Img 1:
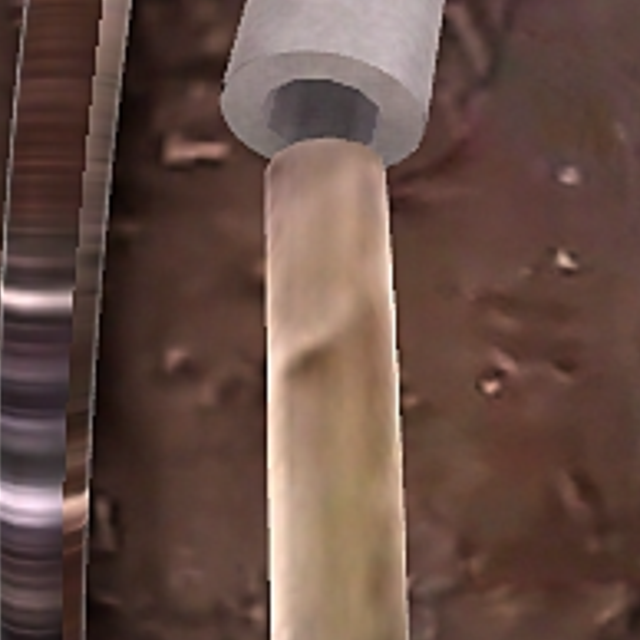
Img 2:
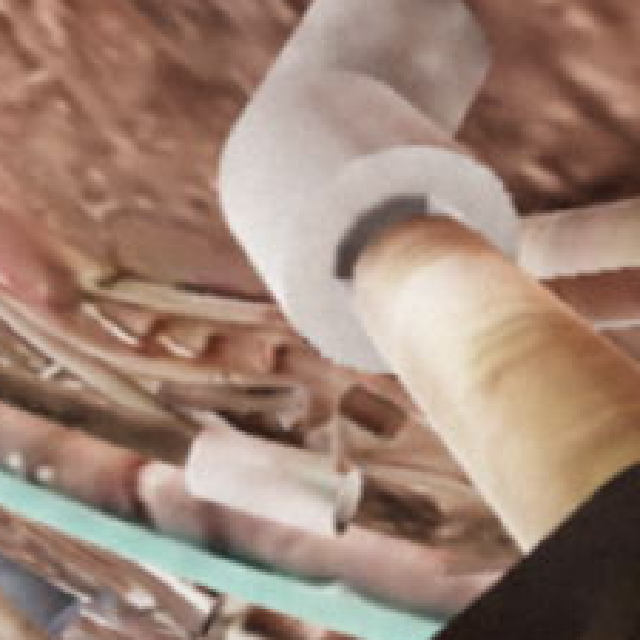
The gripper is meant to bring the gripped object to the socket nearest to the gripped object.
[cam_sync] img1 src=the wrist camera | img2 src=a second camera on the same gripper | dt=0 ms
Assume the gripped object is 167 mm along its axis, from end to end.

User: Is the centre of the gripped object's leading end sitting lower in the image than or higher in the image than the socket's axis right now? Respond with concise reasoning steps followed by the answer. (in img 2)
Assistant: Leading end at [424, 284], socket at [404, 262]
Gap along the axis ≈ 11.3 mm
Pushed straight in, it lands at [394, 251]
Its miss has a component of 12.9 px up in the image
Scale that way ≈ 7.01 px/mm
Offset = 12.9 / 7.01 = 1.8 mm
=> higher
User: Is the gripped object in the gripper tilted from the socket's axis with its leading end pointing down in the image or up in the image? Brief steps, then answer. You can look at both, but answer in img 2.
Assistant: Leading end at [424, 284]
50 mm back along its center line: [558, 427]
If it were straight, that would be at [610, 481]
The difference has a component of 62.0 px up in the image
At about 9.06 px/mm, that's 62.0 / 9.06 = 6.8 mm
Its rear end leans asin(6.8 / 50) = 8° that way, so its leading end points down in the image
=> down
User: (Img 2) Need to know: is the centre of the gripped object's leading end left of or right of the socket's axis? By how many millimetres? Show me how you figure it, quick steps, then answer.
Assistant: Leading end at [424, 284], socket at [404, 262]
Gap along the axis ≈ 11.3 mm
Pushed straight in, it lands at [394, 251]
Its miss has a component of 10.1 px left
Scale that way ≈ 7.39 px/mm
Offset = 10.1 / 7.39 = 1.4 mm
=> left, 1.4 mm
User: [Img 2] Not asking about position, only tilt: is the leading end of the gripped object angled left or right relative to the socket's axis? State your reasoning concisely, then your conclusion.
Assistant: Leading end at [424, 284]
50 mm back along its center line: [558, 427]
If it were straight, that would be at [610, 481]
The difference has a component of 53.4 px left
At about 10.03 px/mm, that's 53.4 / 10.03 = 5.3 mm
Its rear end leans asin(5.3 / 50) = 6° that way, so its leading end points right
=> right
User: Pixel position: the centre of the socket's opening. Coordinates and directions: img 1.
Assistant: [321, 116]
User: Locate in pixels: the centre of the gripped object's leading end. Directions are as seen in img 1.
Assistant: [325, 171]
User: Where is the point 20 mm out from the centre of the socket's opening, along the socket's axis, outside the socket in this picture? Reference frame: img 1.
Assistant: [302, 212]
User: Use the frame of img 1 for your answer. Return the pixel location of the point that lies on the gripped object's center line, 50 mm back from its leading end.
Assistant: [335, 465]
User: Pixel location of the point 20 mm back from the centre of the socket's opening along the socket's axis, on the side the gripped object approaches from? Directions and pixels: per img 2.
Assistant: [461, 324]
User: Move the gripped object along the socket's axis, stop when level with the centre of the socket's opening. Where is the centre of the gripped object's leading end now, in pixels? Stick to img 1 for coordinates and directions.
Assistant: [336, 119]
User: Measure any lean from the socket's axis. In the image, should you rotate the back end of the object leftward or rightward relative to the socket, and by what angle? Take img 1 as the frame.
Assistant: Leftward, 10°
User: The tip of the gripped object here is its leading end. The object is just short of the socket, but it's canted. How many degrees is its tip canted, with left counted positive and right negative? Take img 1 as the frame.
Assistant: +10°
